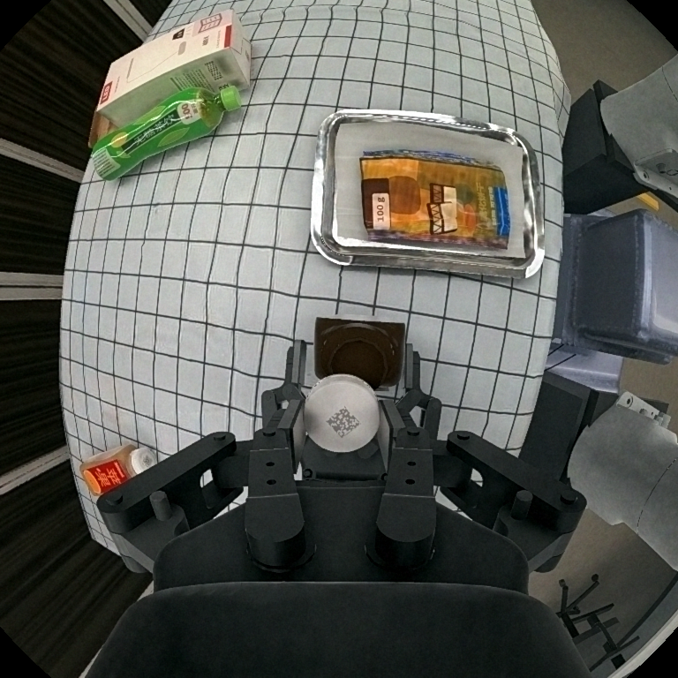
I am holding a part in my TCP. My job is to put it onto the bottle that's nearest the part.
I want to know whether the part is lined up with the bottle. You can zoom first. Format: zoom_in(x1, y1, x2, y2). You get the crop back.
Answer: zoom_in(200, 290, 430, 520)
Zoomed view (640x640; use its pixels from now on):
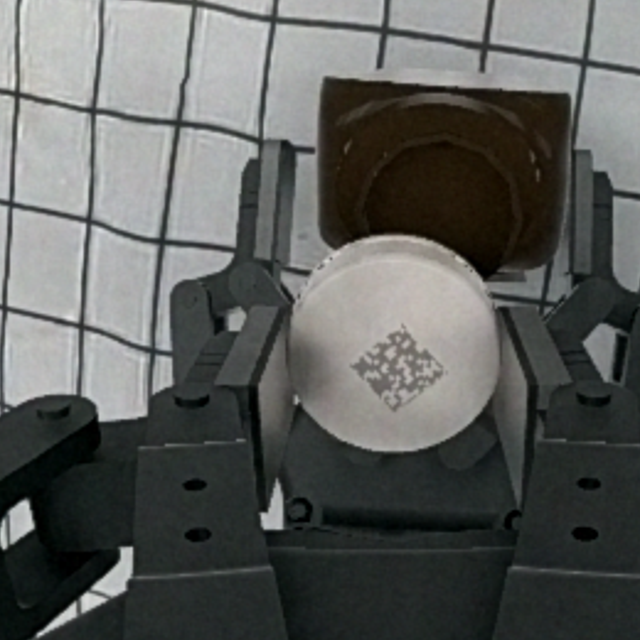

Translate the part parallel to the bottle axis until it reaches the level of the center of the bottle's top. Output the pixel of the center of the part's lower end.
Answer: [398, 312]

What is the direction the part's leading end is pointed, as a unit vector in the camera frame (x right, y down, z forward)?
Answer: [0.02, -0.12, 0.99]

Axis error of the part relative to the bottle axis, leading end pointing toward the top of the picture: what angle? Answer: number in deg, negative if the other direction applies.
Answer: +1

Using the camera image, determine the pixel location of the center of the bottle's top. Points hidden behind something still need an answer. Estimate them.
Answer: [438, 217]

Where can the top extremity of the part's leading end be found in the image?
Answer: [394, 234]

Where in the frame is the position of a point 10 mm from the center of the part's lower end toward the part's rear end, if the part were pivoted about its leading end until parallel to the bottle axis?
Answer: [390, 352]

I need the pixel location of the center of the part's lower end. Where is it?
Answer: [394, 333]

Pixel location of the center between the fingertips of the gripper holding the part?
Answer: [393, 368]

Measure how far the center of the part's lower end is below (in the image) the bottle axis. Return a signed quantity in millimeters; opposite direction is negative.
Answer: +20

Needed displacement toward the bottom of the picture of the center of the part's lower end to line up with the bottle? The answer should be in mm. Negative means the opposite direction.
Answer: -20

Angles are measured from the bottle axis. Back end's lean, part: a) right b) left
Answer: a

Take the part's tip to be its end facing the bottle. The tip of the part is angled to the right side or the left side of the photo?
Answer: It is angled to the left side.

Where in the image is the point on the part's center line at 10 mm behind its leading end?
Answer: [393, 353]

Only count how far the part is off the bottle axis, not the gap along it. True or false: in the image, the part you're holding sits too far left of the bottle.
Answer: True
